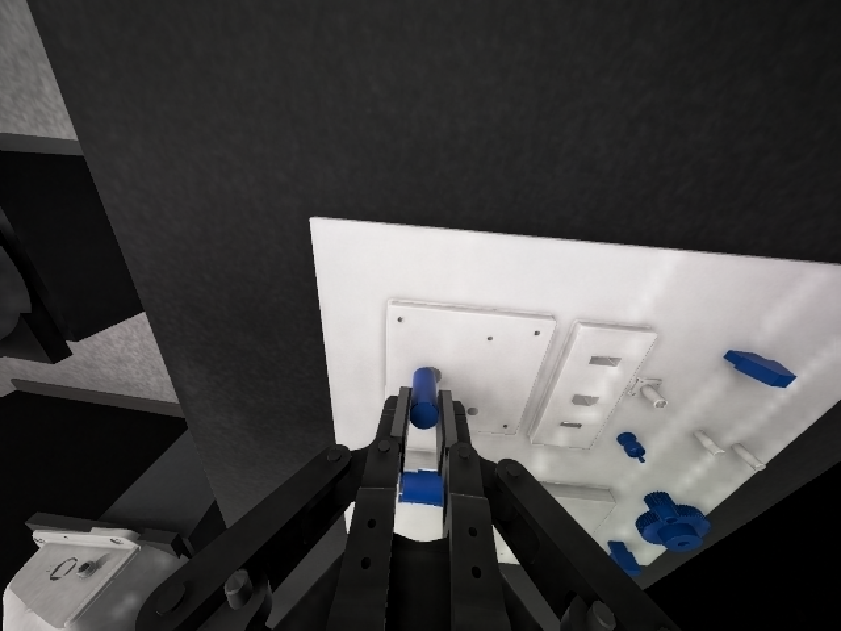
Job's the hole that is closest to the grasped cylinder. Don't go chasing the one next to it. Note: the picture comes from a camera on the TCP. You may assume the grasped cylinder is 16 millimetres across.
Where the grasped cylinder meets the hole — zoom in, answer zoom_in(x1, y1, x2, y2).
zoom_in(340, 330, 490, 480)
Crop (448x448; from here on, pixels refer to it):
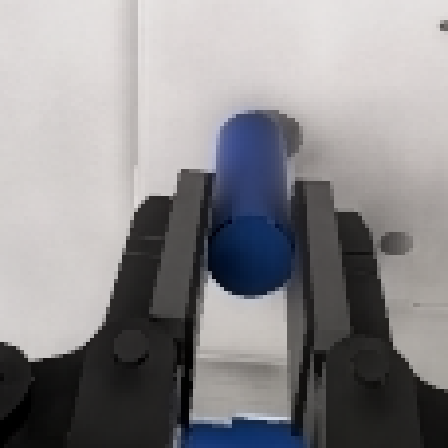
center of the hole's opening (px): [266, 137]
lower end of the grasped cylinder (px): [250, 142]
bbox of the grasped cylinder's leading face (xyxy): [217, 111, 284, 174]
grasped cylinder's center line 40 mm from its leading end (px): [250, 231]
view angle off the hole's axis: 41°
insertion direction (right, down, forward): [0.06, -0.47, 0.88]
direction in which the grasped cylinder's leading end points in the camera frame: [0.01, -0.18, 0.98]
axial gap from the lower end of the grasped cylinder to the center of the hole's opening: 6 mm
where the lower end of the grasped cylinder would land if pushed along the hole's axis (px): [251, 125]

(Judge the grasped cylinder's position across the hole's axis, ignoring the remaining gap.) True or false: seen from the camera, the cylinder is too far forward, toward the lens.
True

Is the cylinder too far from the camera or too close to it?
Too close to the camera, by 4 mm.

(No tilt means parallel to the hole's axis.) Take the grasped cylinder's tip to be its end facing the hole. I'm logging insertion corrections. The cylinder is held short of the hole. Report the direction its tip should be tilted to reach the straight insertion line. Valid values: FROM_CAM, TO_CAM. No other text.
TO_CAM
